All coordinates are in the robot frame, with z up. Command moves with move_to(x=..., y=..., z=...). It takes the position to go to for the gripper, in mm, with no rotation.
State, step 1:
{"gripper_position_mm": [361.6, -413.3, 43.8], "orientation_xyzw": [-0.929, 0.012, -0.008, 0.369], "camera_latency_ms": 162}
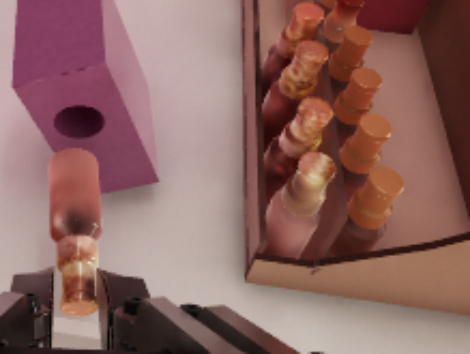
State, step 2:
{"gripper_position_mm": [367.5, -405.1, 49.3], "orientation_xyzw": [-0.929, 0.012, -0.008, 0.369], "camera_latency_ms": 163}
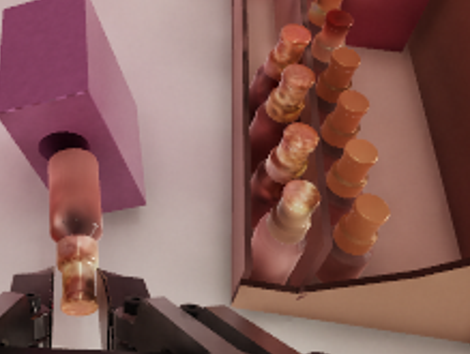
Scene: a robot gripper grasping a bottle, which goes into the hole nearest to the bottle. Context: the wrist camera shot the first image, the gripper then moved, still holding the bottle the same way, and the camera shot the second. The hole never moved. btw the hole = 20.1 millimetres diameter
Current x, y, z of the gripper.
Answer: [367.5, -405.1, 49.3]
